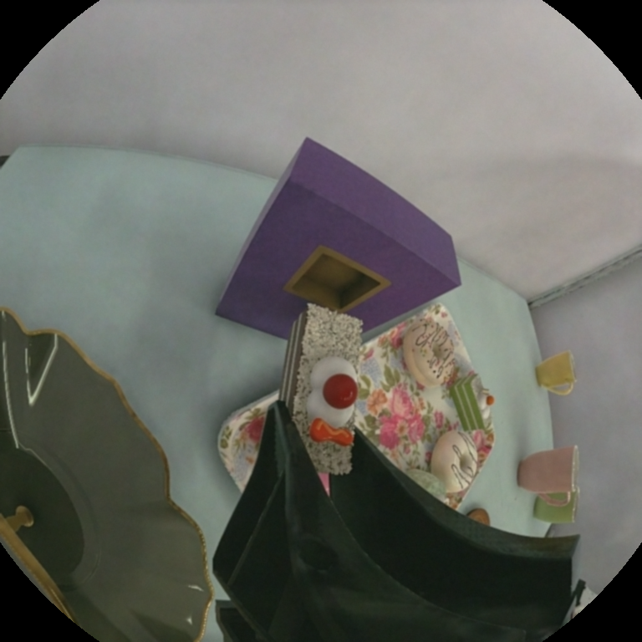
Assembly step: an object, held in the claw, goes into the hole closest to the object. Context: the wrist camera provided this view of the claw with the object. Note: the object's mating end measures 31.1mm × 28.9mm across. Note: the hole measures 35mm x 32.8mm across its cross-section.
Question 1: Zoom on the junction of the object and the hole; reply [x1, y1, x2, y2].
[190, 170, 530, 510]
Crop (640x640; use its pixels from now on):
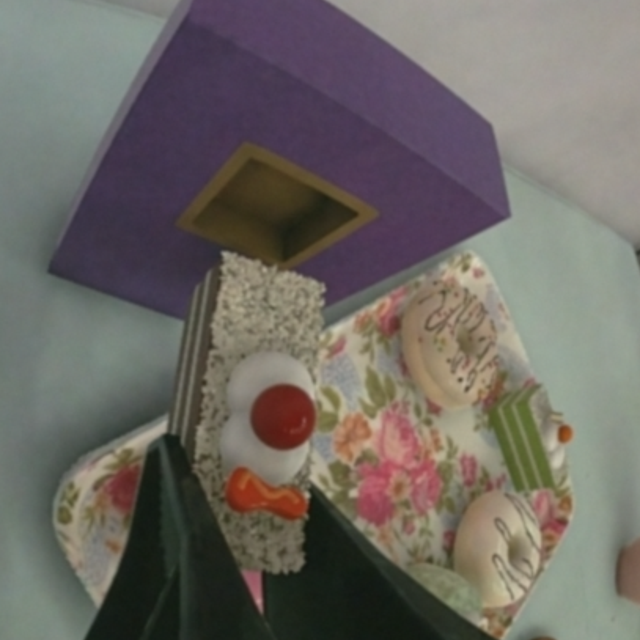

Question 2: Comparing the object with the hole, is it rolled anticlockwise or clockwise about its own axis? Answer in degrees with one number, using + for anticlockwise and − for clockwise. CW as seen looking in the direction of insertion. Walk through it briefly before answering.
Across its leading end, its midline runs from (202, 272) to (298, 300)
Matched to the hole, that would run from (205, 270) to (295, 302)
So it's rolled about 7° anticlockwise
Final answer: 7

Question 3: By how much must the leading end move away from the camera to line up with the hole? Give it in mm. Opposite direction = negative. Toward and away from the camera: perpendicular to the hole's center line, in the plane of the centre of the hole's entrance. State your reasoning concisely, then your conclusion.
Leading end at (252, 287), hole at (270, 217)
Gap along the axis ≈ 14.0 mm
Pushed straight in, it lands at (258, 243)
Its miss has a component of 27.7 px further from the camera
Scale that way ≈ 1.99 px/mm
Offset = 27.7 / 1.99 = 13.9 mm
Final answer: -13.9

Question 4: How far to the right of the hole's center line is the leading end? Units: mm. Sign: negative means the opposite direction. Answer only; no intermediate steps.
-2.3

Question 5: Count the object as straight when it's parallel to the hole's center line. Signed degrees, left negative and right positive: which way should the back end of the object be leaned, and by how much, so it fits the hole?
-2°

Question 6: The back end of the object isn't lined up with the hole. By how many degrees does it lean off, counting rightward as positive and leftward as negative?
+2°

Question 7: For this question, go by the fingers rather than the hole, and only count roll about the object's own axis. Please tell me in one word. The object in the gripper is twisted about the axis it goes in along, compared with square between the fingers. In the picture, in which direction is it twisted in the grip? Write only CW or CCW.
CCW

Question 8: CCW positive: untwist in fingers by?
-7°
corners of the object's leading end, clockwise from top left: (223, 246), (327, 279), (274, 318), (185, 294)
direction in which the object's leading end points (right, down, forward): [0.10, -0.88, 0.46]
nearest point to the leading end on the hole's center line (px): (264, 263)
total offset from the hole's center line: 14.1 mm
